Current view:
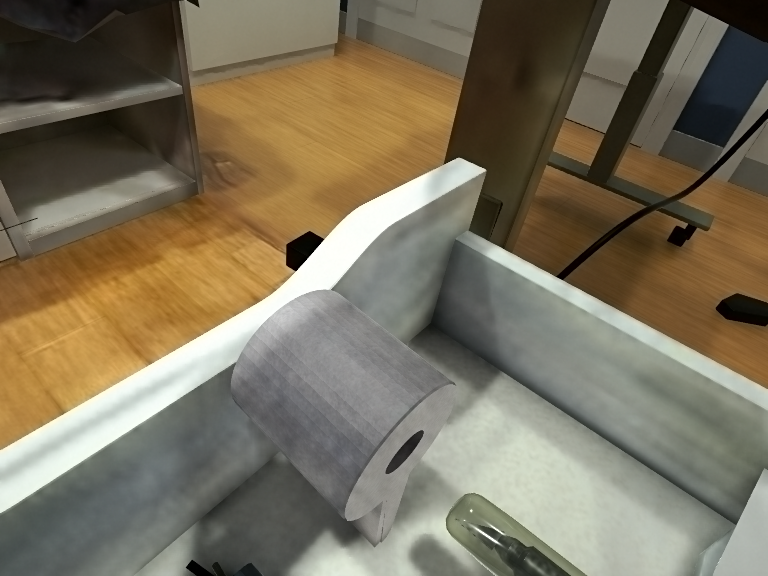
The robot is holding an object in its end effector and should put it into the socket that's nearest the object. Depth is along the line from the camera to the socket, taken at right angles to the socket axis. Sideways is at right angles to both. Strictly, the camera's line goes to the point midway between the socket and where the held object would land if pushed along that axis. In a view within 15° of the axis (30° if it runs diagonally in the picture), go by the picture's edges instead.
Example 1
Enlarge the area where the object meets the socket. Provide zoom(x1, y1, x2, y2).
zoom(280, 296, 560, 576)
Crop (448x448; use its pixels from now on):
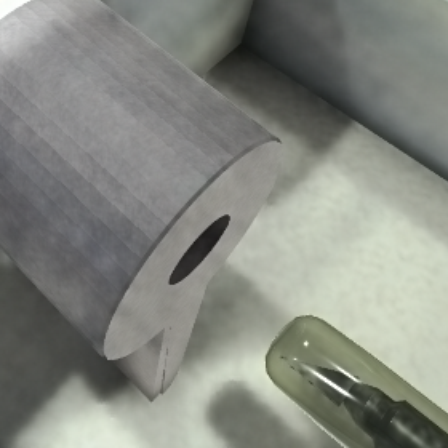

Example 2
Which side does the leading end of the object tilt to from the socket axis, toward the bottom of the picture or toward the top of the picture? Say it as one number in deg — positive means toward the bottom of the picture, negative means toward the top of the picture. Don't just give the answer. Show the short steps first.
Leading end at [279, 334]
20 mm back along its center line: [394, 428]
If it were straight, that would be at [389, 435]
The difference has a component of 8.6 px toward the top of the picture
At about 7.27 px/mm, that's 8.6 / 7.27 = 1.2 mm
Its tail end leans asin(1.2 / 20) = 3° that way, so its leading end points toward the bottom of the picture
Answer: 3

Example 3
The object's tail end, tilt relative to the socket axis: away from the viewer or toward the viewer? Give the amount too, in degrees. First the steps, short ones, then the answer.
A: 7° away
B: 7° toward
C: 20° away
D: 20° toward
If it were straight, the object would be seen about 85° from end-on
It's seen about 78° from end-on
Its tail end leans 85 - 78 = 7° toward the viewer, so its leading end points away from the viewer
Answer: B

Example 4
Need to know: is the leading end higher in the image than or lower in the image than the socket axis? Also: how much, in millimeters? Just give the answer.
lower, 1.6 mm

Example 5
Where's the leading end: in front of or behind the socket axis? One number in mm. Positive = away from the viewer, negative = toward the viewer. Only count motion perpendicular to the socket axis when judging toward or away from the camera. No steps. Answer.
-4.7

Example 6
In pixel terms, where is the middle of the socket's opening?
[200, 249]

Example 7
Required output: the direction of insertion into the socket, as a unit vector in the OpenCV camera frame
[-0.73, -0.52, 0.45]

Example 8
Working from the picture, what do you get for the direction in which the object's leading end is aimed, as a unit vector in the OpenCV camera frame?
[-0.73, -0.42, 0.53]

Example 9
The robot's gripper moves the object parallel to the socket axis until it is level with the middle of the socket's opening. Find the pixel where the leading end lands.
[189, 252]
